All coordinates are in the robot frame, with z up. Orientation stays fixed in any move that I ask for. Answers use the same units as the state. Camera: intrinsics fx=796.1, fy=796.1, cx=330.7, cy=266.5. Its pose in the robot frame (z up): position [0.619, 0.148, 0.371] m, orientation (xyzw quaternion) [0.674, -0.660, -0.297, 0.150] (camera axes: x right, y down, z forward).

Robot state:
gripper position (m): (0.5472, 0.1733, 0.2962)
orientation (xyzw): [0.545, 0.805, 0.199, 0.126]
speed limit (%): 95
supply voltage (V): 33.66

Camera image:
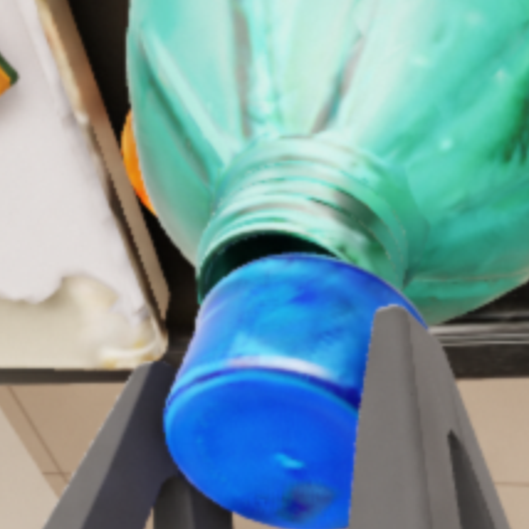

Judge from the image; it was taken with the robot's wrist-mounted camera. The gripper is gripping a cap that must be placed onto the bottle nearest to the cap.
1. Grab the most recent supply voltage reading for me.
33.66 V
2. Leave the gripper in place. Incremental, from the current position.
(0.0000, 0.0000, 0.0000)
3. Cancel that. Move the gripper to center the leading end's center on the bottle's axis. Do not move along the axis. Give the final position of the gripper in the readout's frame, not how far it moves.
(0.5531, 0.1777, 0.2962)
